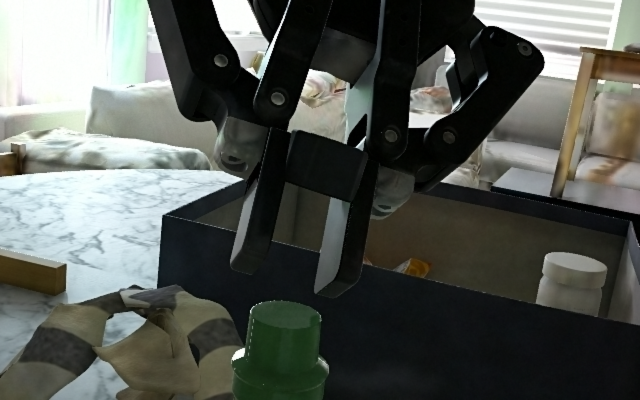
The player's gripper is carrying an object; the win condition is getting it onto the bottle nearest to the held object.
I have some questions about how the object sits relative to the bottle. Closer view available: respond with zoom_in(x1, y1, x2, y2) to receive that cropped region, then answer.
zoom_in(160, 50, 470, 360)
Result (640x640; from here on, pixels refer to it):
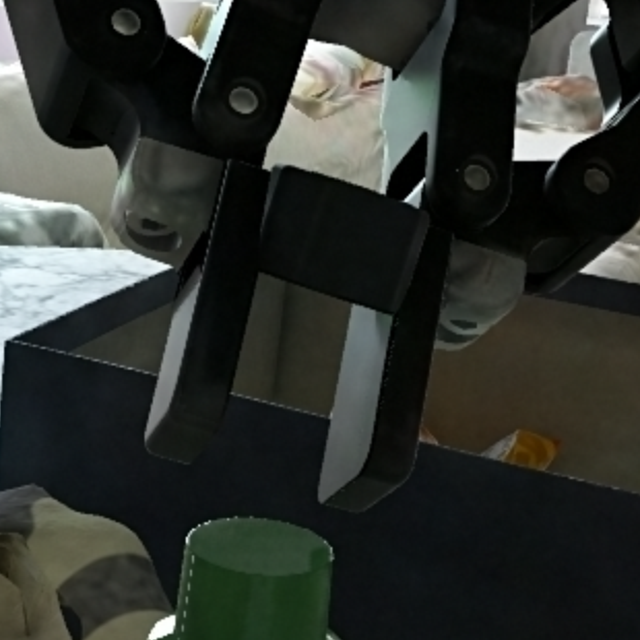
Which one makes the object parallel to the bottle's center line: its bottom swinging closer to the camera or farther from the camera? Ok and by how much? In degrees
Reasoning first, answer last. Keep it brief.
If it were straight, the object would be seen about 77° from end-on
It's seen about 89° from end-on
Its top leans 89 - 77 = 12° farther from the camera, so its bottom points closer to the camera
Answer: farther, 12°
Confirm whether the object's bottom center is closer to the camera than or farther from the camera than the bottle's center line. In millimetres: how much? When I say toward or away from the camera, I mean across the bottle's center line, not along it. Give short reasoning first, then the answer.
Bottom at x=319, y=291, bottle at x=259, y=545
Gap along the axis ≈ 33.8 mm
Pushed straight on, it lands at x=292, y=521
Its miss has a component of 27.4 px farther from the camera
Scale that way ≈ 2.74 px/mm
Offset = 27.4 / 2.74 = 10.0 mm
Answer: farther, 10.0 mm
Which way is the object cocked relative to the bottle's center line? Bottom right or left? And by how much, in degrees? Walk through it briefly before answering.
Bottom at x=319, y=291
10 mm back along its center line: x=342, y=221
If it were straight, that would be at x=328, y=219
The difference has a component of 15.0 px right
At about 7.35 px/mm, that's 15.0 / 7.35 = 2.0 mm
Its top leans asin(2.0 / 10) = 12° that way, so its bottom points left
Answer: left, 12°
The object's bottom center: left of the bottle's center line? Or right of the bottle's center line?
right
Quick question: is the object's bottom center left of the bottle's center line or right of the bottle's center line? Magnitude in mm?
right, 4.1 mm
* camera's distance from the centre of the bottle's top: 21.9 cm
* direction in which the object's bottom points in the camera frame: [-0.32, 0.95, 0.02]
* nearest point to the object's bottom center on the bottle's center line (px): x=287, y=305
